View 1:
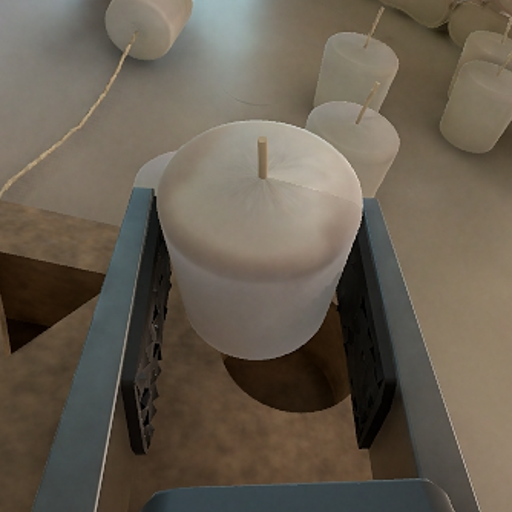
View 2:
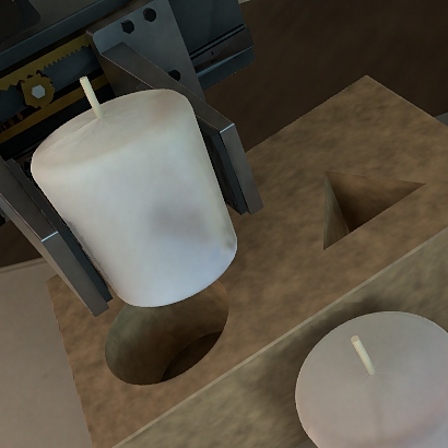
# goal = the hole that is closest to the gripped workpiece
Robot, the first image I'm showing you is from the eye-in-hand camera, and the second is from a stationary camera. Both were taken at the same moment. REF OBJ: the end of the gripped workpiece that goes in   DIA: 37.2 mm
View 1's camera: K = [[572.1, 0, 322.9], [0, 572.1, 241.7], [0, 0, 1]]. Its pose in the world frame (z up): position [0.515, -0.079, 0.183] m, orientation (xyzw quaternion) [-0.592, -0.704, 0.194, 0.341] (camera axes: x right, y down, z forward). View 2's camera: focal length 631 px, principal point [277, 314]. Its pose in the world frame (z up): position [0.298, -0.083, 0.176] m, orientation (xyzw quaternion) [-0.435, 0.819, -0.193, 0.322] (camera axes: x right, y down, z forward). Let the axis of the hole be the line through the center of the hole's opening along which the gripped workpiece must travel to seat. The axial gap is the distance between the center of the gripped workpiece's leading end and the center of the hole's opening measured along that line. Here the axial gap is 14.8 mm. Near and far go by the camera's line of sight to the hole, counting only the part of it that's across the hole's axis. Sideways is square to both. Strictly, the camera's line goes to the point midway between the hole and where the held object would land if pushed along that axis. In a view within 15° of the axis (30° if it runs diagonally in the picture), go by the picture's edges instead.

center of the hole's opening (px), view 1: [293, 344]
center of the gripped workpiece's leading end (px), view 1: [257, 297]
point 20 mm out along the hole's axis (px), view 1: [312, 296]
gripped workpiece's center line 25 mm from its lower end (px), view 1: [260, 233]
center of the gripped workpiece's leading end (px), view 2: [178, 266]
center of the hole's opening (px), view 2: [165, 325]
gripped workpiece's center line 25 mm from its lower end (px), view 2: [135, 183]
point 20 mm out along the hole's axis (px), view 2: [126, 278]
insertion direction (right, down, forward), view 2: [0.36, 0.60, 0.72]
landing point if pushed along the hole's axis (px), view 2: [203, 301]
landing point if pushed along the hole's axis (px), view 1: [247, 332]

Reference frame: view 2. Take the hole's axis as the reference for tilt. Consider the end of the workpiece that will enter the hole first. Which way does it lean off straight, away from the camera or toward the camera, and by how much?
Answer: Toward the camera, 6.9°

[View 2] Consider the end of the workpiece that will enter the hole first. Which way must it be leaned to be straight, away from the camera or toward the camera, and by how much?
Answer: Away from the camera, 6.9°

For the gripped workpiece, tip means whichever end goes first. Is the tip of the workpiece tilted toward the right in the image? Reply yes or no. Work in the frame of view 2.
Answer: no
